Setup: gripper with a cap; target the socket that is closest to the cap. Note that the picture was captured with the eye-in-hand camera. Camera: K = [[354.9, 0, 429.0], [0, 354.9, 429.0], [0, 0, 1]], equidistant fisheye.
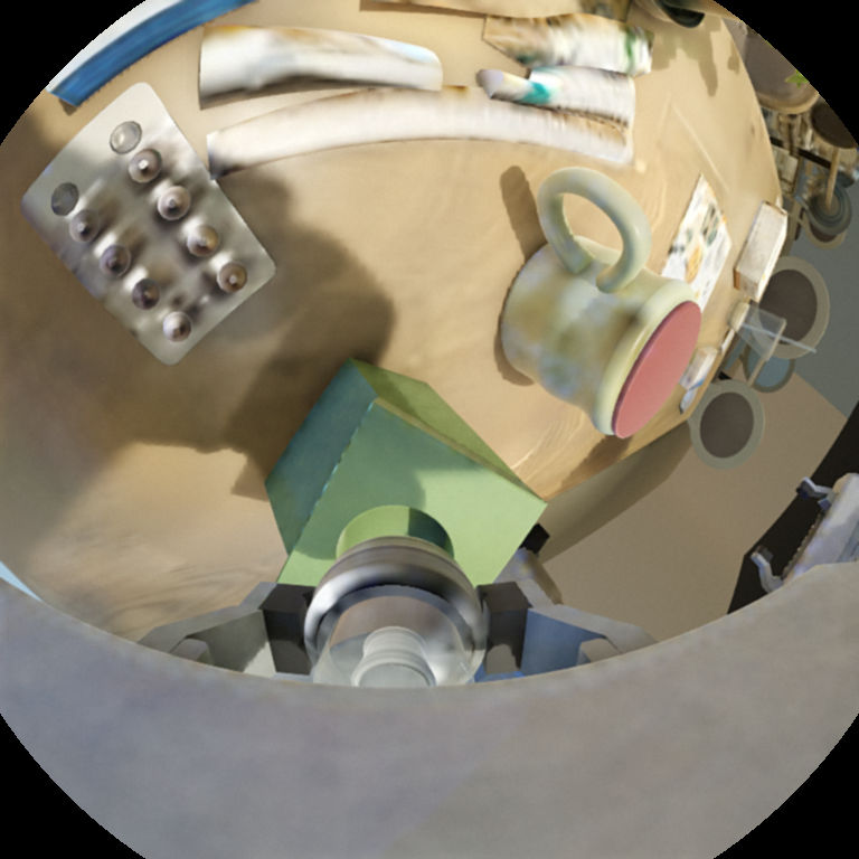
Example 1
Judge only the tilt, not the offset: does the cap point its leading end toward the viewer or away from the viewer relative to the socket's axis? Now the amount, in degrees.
7° away
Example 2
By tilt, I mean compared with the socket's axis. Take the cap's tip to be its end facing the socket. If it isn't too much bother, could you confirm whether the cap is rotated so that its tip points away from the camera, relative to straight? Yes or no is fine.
Yes
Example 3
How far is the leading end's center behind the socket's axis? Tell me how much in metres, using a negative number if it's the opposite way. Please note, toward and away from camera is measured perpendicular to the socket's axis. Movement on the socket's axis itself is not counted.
-0.0046
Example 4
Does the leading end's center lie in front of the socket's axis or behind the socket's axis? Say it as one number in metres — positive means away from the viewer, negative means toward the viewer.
-0.0046
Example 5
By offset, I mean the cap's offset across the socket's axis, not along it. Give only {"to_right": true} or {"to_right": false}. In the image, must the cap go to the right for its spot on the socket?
{"to_right": false}
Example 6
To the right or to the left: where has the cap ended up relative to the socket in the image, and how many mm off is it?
To the right, 0.9 mm
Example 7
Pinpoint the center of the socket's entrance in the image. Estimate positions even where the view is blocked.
[395, 560]
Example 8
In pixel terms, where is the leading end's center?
[396, 603]
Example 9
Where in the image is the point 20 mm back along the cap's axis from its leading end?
[395, 645]
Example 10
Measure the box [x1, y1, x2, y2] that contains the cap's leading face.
[323, 534, 470, 659]
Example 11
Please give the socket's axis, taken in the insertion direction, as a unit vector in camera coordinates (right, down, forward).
[-0.07, -0.14, 0.99]
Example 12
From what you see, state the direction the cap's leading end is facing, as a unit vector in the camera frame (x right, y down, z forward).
[-0.07, -0.01, 1.00]
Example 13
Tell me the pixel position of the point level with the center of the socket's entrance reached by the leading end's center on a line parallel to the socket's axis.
[398, 548]
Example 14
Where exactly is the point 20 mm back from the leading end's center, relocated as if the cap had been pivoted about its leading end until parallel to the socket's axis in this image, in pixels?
[395, 653]
